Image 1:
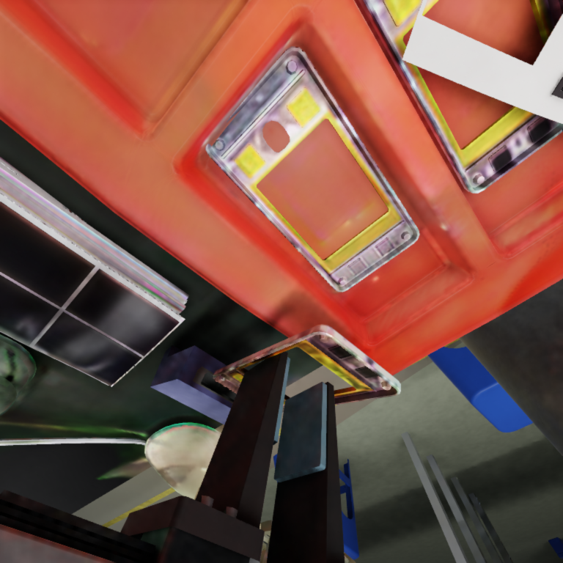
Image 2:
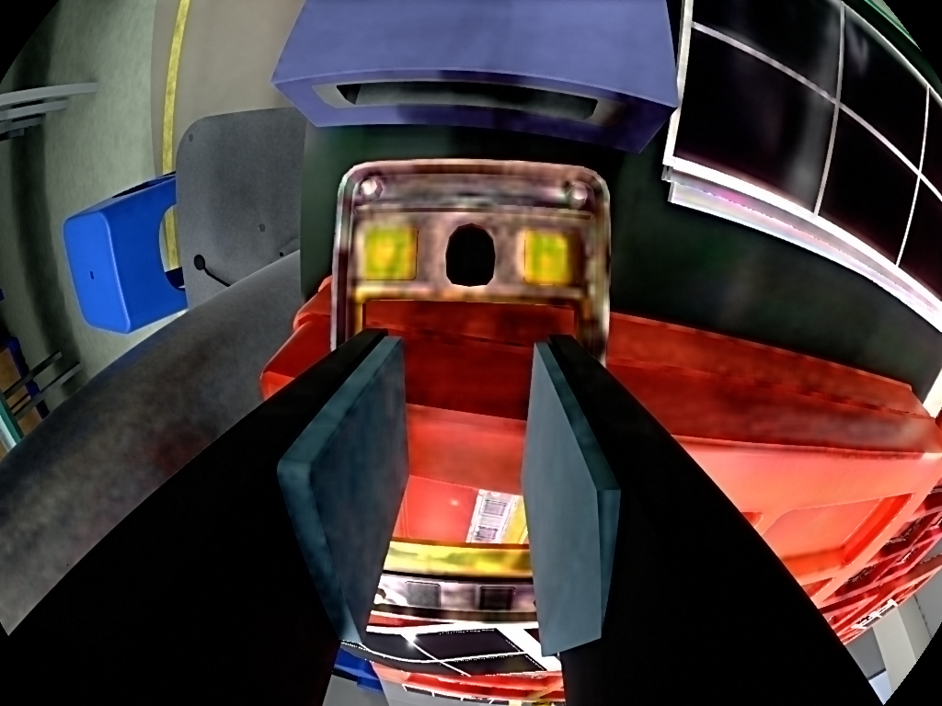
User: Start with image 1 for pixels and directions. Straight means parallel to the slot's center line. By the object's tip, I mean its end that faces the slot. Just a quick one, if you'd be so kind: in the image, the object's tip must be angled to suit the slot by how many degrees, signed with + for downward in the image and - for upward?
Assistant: -3.4°
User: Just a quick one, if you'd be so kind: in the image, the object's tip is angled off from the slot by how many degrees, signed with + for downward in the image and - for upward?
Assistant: +3.4°
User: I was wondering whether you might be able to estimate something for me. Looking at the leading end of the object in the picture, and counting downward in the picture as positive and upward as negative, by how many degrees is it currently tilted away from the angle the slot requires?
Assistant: +3.4°
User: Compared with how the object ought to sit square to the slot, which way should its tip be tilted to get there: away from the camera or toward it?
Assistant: Toward it
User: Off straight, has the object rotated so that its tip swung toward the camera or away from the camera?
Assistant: Away from the camera
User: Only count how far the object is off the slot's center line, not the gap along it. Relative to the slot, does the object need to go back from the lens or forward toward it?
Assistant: Back from the lens, 5.4 mm.
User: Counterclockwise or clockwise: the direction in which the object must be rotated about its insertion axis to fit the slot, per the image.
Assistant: counterclockwise
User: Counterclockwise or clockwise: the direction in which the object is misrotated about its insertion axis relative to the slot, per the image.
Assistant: clockwise
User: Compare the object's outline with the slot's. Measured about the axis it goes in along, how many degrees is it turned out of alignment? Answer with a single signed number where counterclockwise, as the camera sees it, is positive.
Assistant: -2.9 degrees
